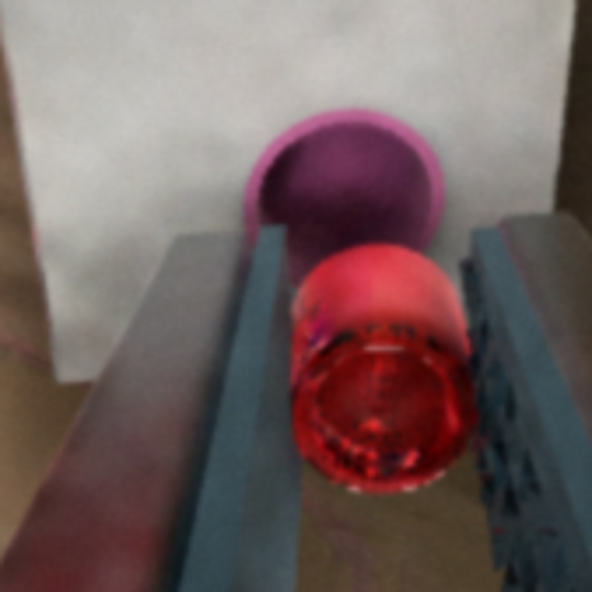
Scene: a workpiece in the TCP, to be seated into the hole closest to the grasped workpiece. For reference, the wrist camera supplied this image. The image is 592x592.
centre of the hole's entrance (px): (345, 205)
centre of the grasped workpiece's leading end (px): (376, 323)
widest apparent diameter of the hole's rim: 178 px
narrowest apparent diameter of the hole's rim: 157 px
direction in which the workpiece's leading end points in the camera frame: [-0.01, -0.43, 0.90]
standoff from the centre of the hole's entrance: 14.0 mm
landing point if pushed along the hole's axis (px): (348, 244)
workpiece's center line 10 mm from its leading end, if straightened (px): (400, 390)
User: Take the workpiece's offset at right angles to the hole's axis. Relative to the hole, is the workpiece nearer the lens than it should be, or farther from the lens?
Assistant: Farther
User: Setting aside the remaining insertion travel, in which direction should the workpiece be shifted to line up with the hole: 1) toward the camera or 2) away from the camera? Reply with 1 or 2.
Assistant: 1
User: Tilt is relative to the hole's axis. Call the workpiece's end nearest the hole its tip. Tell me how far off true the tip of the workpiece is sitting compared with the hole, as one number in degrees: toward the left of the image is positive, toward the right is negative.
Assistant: -6°
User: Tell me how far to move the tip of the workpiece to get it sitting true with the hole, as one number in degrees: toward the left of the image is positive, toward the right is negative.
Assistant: 6°
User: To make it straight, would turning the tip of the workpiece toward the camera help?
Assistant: Yes
